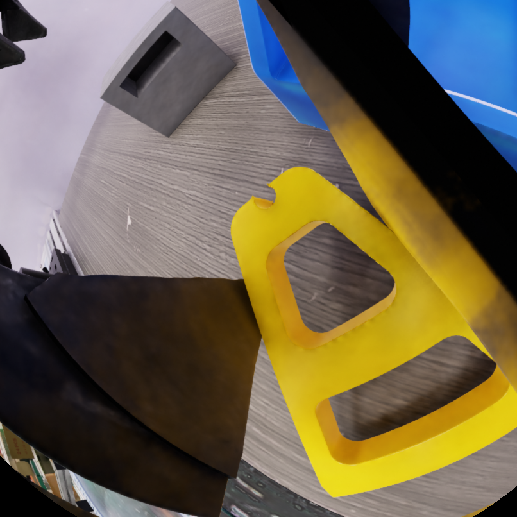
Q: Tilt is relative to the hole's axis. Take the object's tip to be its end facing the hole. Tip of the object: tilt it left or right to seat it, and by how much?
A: Right by 2°
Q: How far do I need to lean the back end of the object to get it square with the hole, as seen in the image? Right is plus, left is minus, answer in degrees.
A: -2°
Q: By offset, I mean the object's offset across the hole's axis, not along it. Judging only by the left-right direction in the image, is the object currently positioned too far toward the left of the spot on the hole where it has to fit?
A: No
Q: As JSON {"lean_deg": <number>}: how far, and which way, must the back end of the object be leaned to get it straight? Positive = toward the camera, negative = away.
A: {"lean_deg": 13}
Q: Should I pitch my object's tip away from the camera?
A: Yes.
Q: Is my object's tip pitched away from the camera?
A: No.
